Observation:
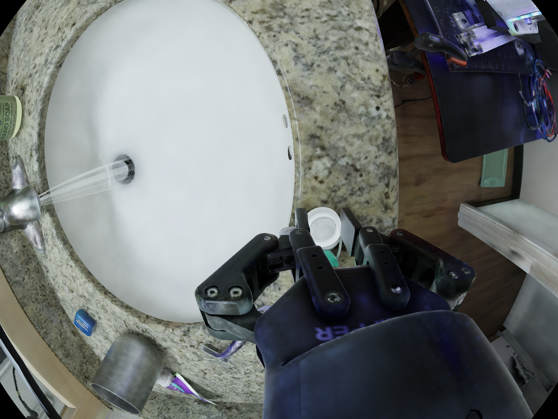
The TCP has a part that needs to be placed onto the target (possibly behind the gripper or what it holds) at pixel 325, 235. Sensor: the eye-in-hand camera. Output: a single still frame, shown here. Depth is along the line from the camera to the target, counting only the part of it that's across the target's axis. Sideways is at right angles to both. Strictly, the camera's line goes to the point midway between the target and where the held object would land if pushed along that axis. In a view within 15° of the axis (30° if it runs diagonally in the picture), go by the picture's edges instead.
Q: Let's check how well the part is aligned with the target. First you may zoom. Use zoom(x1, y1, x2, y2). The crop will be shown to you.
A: zoom(260, 160, 370, 270)
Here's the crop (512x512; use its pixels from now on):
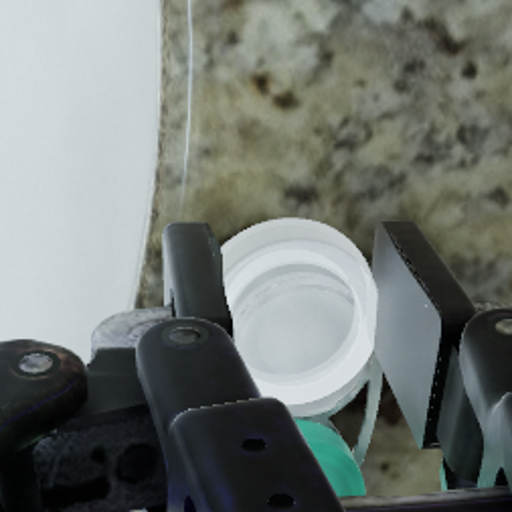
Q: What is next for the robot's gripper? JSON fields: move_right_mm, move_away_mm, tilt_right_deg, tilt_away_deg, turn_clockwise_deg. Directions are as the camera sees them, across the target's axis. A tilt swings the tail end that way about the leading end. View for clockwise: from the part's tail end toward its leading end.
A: {"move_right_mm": -0.4, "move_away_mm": 13.2, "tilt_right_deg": 0, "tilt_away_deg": 0, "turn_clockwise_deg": 0}
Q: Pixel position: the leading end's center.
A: (285, 305)
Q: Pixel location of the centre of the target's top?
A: (304, 352)
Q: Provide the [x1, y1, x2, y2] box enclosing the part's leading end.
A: [194, 218, 374, 387]
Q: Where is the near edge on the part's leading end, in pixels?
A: (249, 226)
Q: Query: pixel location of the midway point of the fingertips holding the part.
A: (289, 271)
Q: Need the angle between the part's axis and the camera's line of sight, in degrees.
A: 25
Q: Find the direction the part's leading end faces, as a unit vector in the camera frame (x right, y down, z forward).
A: [0.00, -0.32, 0.95]
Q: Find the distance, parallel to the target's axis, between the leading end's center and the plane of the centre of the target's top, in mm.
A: 6.5 mm
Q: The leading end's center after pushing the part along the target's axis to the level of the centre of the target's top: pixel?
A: (279, 291)
